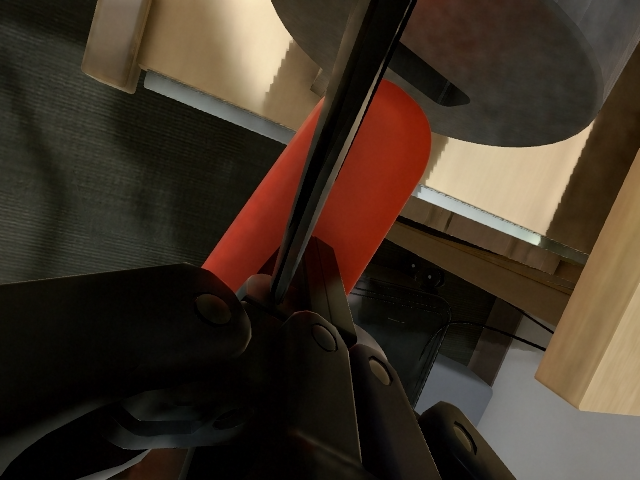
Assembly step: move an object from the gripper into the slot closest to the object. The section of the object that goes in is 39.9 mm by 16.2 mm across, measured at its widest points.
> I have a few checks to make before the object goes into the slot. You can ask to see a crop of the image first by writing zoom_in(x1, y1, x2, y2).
zoom_in(290, 0, 610, 320)
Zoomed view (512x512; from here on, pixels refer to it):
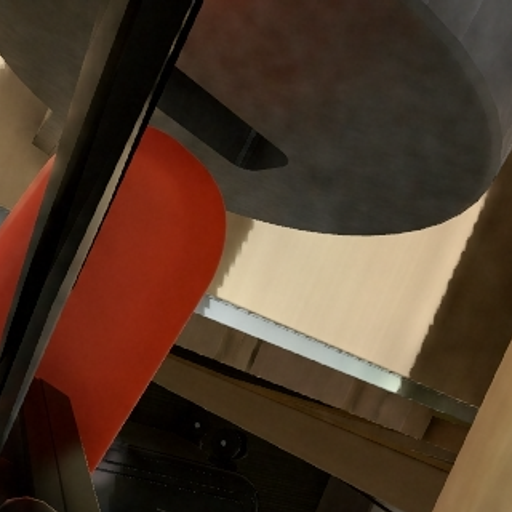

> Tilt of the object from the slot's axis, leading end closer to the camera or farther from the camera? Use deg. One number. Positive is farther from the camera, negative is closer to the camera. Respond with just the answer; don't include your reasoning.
1

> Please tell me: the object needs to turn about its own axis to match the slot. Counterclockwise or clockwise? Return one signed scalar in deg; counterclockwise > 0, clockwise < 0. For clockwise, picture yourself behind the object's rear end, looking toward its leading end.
-2

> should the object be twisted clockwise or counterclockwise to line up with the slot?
clockwise

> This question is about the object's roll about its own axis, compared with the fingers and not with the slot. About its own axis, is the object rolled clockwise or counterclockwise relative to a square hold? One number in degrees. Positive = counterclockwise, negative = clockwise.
1

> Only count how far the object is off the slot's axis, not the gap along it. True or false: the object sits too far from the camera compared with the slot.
False
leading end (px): [176, 153]
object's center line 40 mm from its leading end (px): [57, 333]
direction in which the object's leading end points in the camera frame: [0.55, -0.83, -0.07]
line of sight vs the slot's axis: 67°
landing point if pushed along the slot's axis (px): [202, 101]
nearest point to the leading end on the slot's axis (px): [171, 162]
